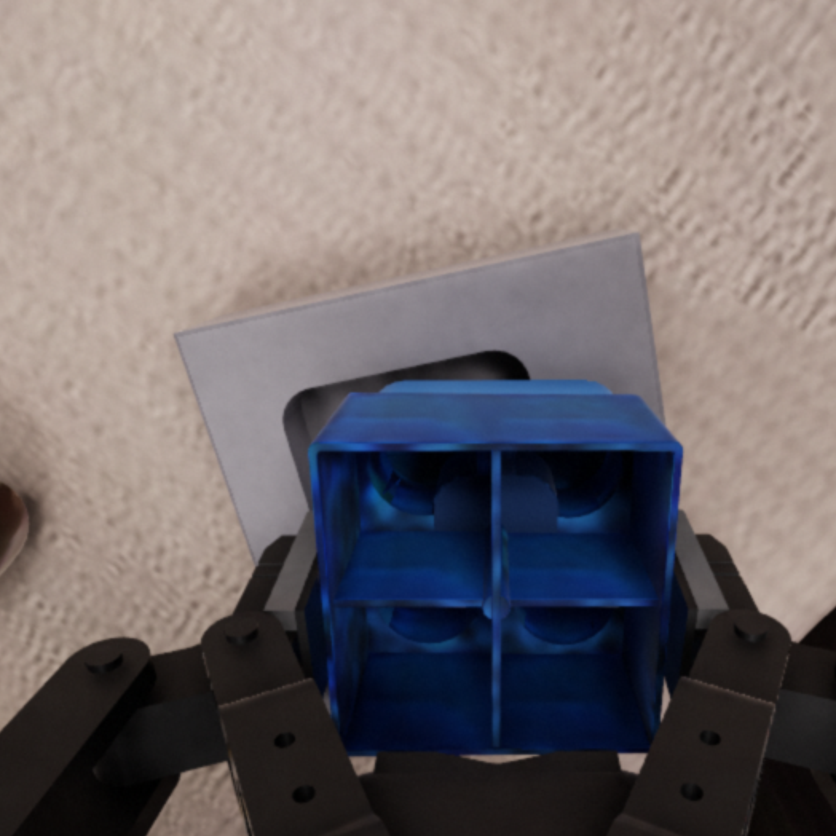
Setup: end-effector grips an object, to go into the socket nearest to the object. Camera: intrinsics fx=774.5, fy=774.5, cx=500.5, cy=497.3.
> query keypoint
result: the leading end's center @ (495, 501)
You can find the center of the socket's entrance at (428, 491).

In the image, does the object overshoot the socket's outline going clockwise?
Yes.

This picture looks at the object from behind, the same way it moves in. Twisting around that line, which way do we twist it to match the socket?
Counterclockwise.

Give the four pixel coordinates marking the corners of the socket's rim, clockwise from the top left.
(273, 395), (523, 343), (569, 578), (344, 620)

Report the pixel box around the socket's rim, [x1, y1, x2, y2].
[273, 343, 569, 620]

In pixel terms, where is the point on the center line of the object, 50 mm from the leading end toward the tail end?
(496, 593)

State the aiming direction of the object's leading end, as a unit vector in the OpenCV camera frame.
[-0.01, -0.34, 0.94]

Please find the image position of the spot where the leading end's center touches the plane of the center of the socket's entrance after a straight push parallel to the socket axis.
(495, 500)
